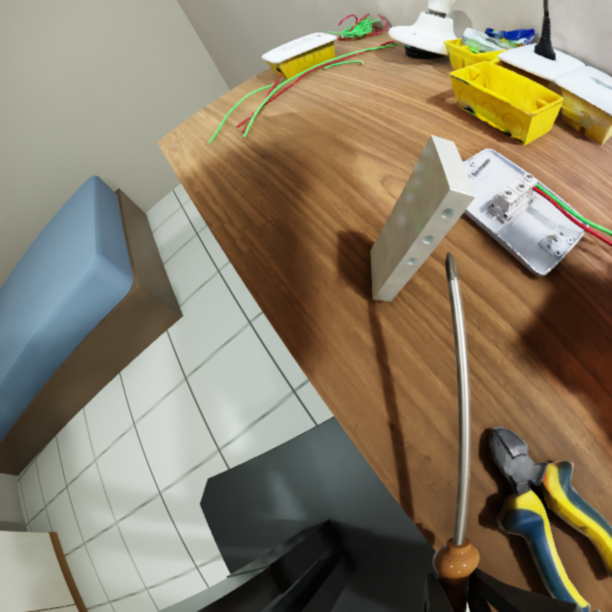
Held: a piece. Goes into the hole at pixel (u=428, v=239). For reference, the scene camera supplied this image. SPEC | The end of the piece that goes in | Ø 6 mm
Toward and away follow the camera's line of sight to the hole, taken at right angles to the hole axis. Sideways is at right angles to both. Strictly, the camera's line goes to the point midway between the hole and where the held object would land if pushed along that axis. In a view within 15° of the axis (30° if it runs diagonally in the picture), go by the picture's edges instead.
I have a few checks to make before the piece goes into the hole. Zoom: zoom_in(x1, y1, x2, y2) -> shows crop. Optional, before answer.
zoom_in(390, 210, 510, 330)
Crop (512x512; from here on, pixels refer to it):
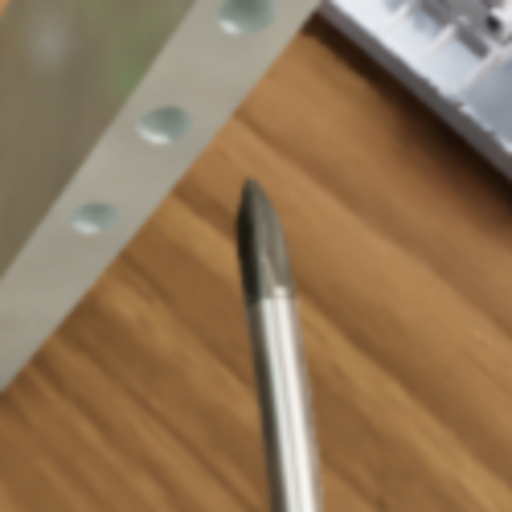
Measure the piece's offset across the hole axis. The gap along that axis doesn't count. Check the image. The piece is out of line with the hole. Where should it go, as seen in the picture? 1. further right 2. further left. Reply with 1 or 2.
2
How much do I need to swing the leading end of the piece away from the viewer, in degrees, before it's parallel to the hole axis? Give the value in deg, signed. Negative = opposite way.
13
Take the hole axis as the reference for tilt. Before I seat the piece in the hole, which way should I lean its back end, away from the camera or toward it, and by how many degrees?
Toward the camera, by 13 degrees.
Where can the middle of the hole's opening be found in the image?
(165, 124)
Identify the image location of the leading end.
(250, 179)
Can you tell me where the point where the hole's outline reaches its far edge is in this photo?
(169, 141)
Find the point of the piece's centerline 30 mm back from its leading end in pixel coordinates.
(288, 438)
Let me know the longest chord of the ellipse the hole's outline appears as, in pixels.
57 px
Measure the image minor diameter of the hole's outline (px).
34 px
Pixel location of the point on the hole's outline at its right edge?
(193, 119)
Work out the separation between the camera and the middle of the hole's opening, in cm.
16.4 cm
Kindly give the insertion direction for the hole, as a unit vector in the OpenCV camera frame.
[0.06, -0.90, 0.42]
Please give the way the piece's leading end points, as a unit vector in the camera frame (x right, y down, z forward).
[-0.03, -0.98, 0.22]
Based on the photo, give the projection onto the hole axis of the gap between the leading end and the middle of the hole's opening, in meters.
0.0102 m
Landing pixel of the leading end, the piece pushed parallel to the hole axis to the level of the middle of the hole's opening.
(234, 108)
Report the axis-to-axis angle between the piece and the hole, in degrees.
13°
